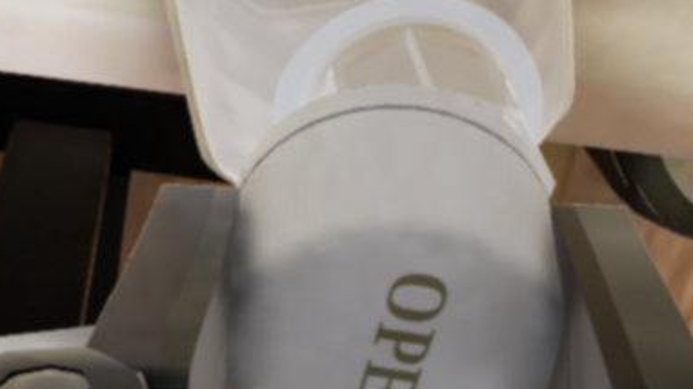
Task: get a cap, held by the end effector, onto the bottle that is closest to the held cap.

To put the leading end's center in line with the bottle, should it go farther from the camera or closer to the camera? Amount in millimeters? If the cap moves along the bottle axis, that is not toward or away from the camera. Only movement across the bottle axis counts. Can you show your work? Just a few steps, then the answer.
Leading end at (391, 217), bottle at (435, 197)
Gap along the axis ≈ 7.7 mm
Pushed straight on, it lands at (382, 180)
Its miss has a component of 31.5 px closer to the camera
Scale that way ≈ 8.21 px/mm
Offset = 31.5 / 8.21 = 3.8 mm
Answer: Farther, 3.8 mm
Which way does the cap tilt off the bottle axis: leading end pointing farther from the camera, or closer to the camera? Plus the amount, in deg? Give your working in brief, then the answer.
If it were straight, the cap would be seen about 31° from end-on
It's seen about 36° from end-on
Its rear end leans 36 - 31 = 5° farther from the camera, so its leading end points closer to the camera
Answer: Closer, 5°
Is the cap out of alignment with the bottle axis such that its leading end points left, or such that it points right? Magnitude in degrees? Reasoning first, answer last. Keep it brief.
Leading end at (391, 217)
20 mm back along its center line: (393, 357)
If it were straight, that would be at (422, 335)
The difference has a component of 33.8 px left
At about 11.85 px/mm, that's 33.8 / 11.85 = 2.9 mm
Its rear end leans asin(2.9 / 20) = 8° that way, so its leading end points right
Answer: Right, 8°
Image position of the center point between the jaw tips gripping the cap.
(390, 288)
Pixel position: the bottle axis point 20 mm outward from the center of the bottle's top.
(470, 303)
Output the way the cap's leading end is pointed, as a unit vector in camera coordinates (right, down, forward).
[-0.02, -0.55, 0.84]
